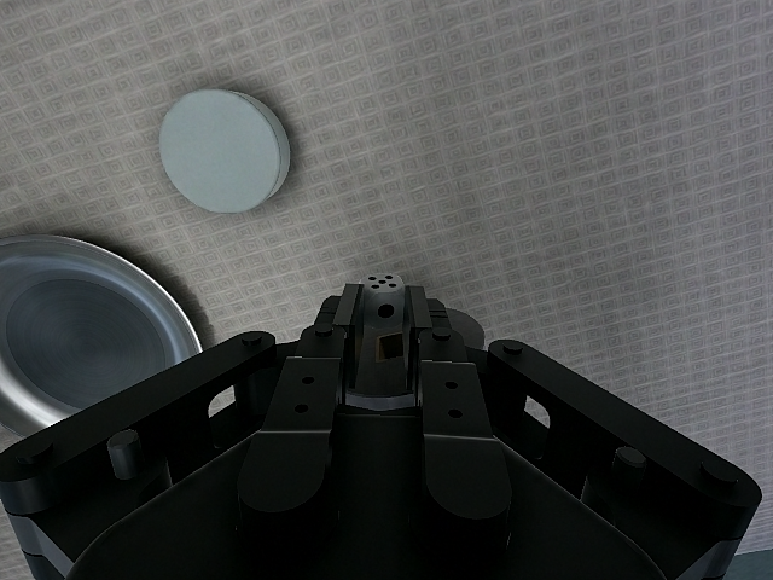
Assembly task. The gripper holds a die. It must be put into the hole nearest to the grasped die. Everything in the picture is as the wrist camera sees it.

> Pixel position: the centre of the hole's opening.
(401, 343)
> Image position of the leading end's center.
(381, 318)
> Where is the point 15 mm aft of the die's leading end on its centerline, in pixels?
(382, 285)
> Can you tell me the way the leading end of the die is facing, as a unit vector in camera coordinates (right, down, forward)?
[-0.02, 0.87, 0.49]
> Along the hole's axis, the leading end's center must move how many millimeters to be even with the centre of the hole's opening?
12.0 mm
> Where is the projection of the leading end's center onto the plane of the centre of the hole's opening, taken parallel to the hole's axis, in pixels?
(388, 343)
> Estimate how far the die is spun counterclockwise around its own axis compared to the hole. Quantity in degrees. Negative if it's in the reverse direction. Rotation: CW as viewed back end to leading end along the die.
+11
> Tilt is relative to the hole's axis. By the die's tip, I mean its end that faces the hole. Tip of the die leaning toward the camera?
No
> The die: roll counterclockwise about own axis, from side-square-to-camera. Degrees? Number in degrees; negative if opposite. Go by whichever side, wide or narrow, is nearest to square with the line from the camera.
+12
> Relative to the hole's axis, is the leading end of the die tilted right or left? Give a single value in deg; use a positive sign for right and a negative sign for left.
-14
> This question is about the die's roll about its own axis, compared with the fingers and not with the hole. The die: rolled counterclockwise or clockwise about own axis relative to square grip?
Counterclockwise
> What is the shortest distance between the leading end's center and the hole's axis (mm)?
6.0 mm
